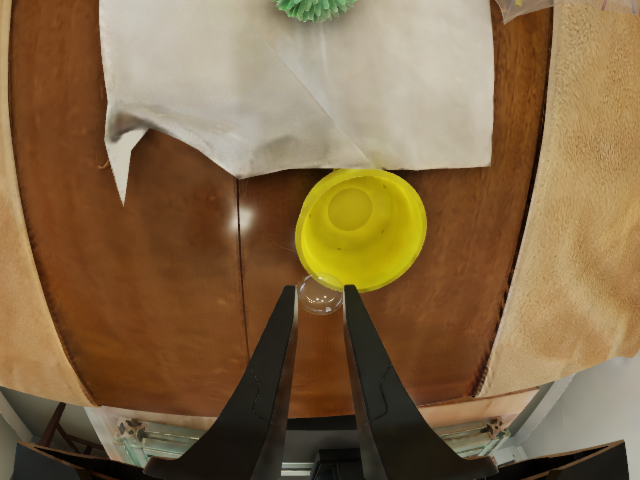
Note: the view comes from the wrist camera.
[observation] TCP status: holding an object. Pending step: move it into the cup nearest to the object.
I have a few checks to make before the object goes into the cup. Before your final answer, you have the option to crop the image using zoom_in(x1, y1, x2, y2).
zoom_in(110, 20, 500, 410)
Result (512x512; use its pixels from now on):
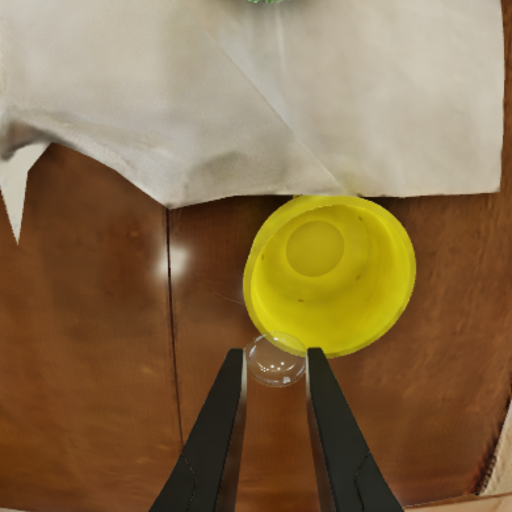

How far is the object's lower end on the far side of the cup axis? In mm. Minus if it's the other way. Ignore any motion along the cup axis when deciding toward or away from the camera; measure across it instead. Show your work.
Leading end at (275, 354), cup at (333, 284)
Gap along the axis ≈ 20.5 mm
Pushed straight in, it lands at (269, 320)
Its miss has a component of 12.3 px farther from the camera
Scale that way ≈ 2.63 px/mm
Offset = 12.3 / 2.63 = 4.7 mm
Final answer: 4.7
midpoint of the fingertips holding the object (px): (271, 355)
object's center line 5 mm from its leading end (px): (276, 364)
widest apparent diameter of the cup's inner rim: 163 px
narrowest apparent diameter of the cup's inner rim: 142 px
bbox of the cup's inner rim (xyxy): [251, 205, 409, 353]
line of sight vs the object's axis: 34°
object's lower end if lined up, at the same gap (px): (349, 314)
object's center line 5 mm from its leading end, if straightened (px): (277, 364)
